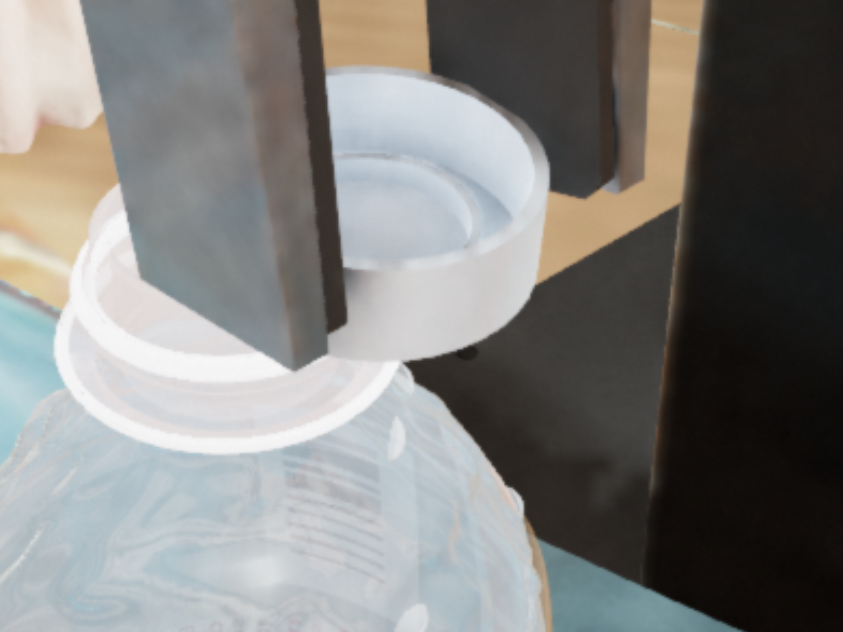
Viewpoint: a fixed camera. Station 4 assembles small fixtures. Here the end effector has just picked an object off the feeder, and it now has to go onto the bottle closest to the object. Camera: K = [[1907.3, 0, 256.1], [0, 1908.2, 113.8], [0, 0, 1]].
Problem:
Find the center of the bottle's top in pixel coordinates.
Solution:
(224, 224)

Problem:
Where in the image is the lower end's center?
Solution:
(369, 255)

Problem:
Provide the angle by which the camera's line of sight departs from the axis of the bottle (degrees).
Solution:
55°

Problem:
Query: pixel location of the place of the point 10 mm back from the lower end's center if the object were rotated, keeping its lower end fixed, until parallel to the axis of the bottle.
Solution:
(369, 174)

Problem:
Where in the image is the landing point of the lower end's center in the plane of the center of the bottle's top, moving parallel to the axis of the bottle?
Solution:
(369, 296)

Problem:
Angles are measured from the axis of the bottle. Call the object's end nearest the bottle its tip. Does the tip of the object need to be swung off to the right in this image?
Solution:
Yes.

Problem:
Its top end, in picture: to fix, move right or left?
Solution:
left

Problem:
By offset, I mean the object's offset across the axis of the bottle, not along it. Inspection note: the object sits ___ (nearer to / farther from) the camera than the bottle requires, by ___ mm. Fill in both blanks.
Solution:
Nearer to, 13 mm

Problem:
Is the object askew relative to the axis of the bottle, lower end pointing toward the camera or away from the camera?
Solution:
Away

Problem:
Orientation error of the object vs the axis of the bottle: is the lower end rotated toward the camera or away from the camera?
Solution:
Away
